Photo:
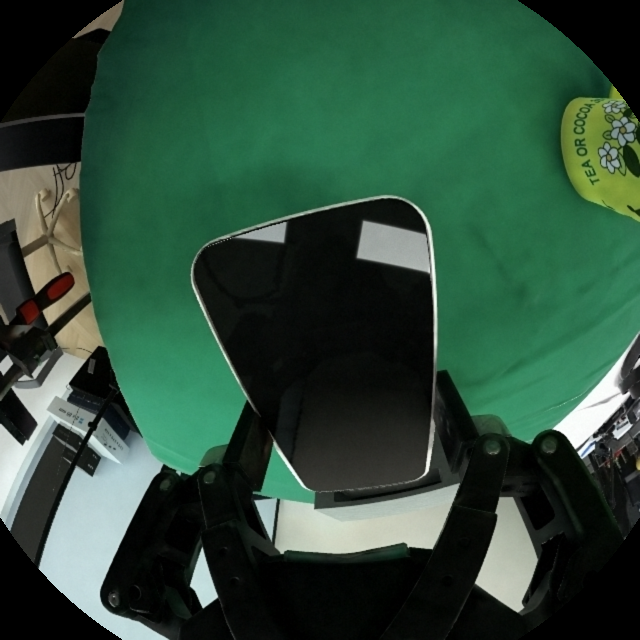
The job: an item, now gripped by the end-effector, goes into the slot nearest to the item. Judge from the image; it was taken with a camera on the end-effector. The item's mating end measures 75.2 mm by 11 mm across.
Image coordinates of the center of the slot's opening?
(386, 487)

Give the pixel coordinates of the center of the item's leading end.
(366, 482)

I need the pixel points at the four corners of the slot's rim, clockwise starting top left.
(334, 487), (439, 465), (443, 482), (333, 502)

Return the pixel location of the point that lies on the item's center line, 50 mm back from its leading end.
(355, 439)

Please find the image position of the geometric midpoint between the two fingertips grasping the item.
(346, 390)

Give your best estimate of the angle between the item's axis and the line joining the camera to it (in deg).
26°

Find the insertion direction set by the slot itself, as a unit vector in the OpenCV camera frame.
[0.42, 0.75, 0.51]

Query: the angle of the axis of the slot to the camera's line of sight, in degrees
20°

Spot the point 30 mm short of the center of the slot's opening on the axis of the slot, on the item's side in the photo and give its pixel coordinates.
(375, 474)

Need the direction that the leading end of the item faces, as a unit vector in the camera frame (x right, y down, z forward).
[0.23, 0.86, 0.45]

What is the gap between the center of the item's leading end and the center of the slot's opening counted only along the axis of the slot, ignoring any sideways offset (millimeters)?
21.8 mm

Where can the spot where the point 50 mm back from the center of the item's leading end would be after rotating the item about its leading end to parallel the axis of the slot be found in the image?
(335, 452)

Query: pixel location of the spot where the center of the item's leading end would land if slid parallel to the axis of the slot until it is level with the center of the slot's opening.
(375, 491)

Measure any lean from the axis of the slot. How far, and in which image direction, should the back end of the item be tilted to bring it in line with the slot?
11° to the left

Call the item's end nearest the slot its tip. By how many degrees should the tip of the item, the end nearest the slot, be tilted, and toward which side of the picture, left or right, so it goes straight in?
11° to the right

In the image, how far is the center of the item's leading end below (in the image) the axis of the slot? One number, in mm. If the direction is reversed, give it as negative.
1.0

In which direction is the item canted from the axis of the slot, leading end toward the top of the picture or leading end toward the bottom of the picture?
Down

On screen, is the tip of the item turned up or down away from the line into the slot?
down

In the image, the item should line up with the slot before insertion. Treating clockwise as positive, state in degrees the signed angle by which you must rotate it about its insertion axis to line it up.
+2°

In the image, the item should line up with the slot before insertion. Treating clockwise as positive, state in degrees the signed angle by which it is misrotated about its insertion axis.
-2°

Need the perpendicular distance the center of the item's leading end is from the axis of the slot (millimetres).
8.1 mm
